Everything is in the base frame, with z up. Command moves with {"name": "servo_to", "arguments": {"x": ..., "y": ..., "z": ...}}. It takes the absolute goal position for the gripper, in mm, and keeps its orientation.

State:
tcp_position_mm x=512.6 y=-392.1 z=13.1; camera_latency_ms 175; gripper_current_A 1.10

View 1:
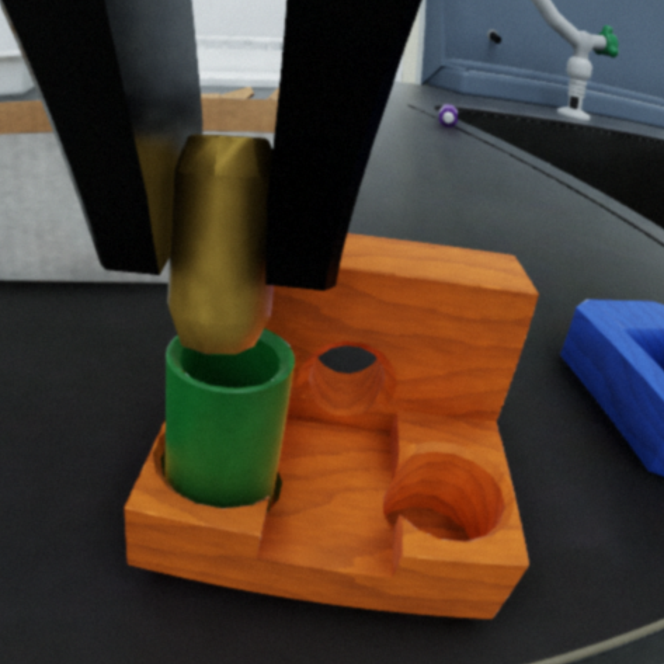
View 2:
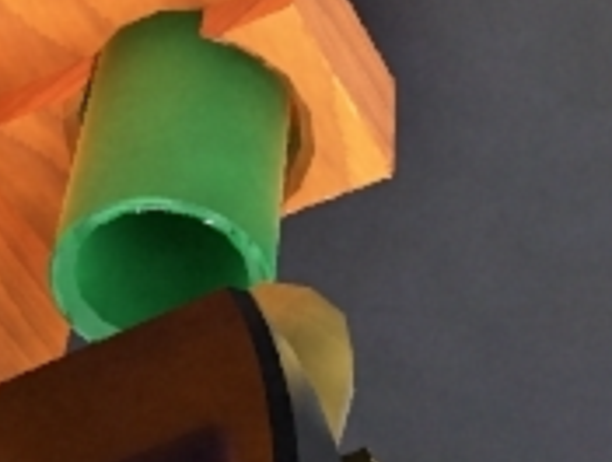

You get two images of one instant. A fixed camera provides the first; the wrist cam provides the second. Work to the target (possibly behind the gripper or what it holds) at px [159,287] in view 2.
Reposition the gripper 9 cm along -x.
{"name": "servo_to", "arguments": {"x": 422.6, "y": -392.1, "z": 13.1}}
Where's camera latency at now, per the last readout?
175 ms
